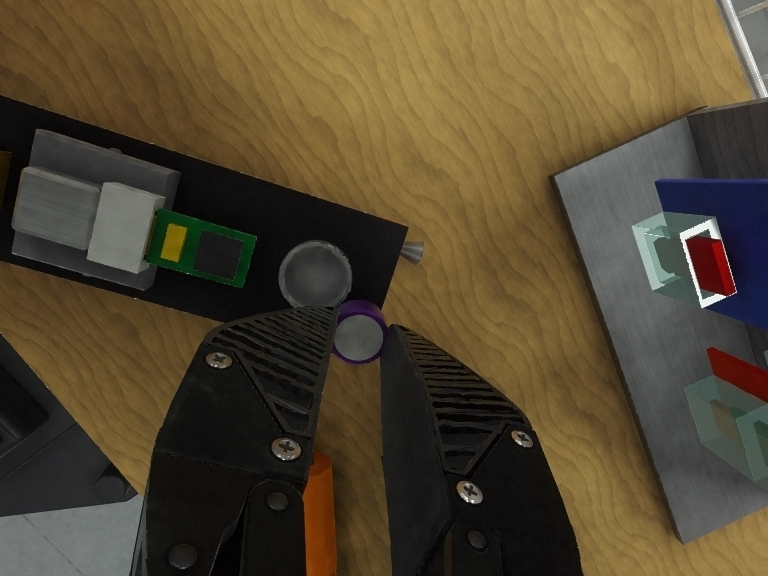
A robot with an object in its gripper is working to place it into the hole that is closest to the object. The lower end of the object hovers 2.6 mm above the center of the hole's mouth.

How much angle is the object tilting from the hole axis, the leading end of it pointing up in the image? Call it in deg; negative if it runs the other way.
5
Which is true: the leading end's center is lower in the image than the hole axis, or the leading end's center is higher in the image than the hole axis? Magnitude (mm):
15.0 mm lower
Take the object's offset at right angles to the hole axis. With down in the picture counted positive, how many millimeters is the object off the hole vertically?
15.0 mm
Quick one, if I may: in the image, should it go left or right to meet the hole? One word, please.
left
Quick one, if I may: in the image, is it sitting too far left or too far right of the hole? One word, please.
right
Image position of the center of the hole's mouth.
(315, 278)
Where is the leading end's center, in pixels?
(357, 326)
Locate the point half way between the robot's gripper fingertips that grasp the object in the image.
(359, 329)
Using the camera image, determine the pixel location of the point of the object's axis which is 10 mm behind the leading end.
(358, 338)
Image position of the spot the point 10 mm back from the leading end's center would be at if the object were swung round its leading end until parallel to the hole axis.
(359, 335)
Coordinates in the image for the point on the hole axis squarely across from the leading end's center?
(315, 280)
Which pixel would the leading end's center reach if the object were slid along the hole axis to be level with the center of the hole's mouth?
(357, 323)
